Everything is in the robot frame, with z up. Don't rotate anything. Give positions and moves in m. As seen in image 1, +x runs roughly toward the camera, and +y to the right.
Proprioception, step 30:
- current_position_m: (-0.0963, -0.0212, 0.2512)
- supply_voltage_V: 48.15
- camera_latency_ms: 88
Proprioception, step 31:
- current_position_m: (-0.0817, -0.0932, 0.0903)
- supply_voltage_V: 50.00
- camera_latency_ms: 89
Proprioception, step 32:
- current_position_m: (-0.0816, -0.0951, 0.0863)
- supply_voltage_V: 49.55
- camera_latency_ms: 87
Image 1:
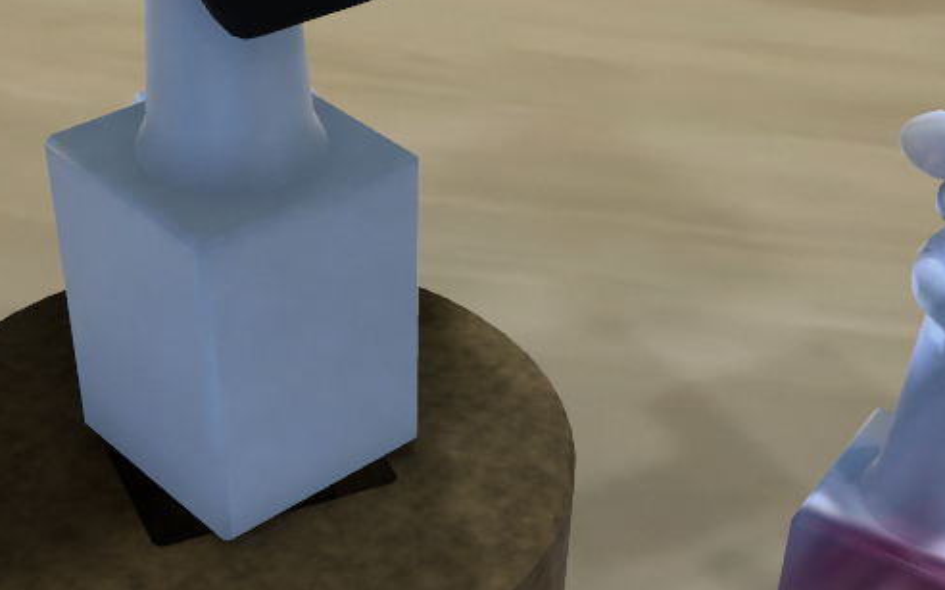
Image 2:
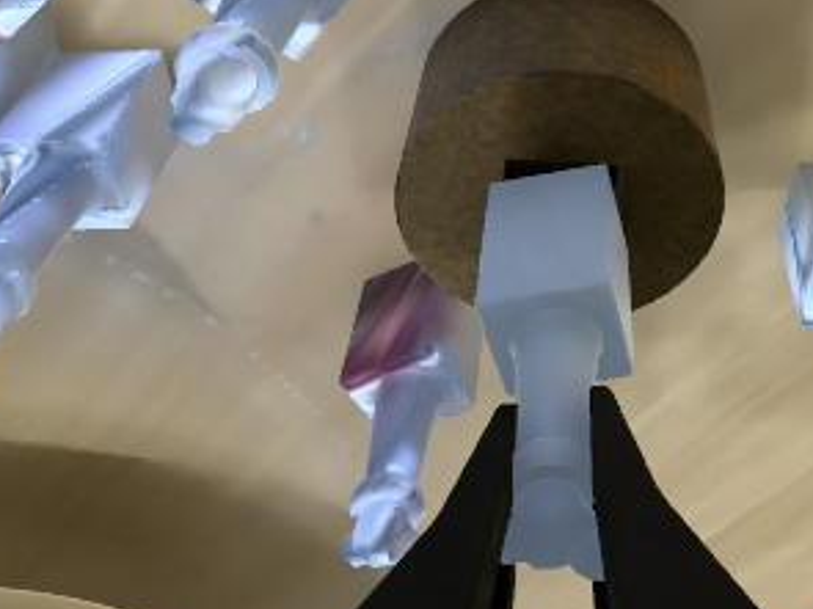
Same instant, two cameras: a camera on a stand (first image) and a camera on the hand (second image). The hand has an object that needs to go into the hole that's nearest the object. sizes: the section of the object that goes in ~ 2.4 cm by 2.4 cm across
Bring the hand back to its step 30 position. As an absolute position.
(-0.0963, -0.0212, 0.2512)

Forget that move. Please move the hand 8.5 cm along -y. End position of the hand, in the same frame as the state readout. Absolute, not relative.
(-0.0816, -0.1801, 0.0863)
